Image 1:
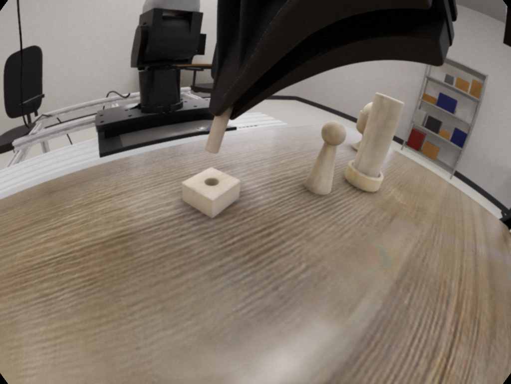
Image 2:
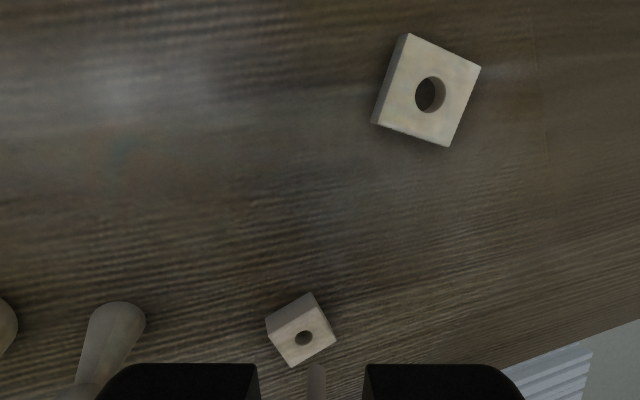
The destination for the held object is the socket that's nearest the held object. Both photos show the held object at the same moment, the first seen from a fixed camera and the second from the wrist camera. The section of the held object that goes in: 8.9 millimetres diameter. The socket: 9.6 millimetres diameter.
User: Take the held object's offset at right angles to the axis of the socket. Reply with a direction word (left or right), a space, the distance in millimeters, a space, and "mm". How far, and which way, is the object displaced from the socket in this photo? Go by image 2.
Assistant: right 0.9 mm
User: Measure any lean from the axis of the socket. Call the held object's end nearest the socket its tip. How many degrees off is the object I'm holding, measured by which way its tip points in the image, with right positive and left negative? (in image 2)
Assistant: 16.2°
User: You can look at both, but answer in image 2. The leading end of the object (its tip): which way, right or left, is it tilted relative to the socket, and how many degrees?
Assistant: Right, 16.2°
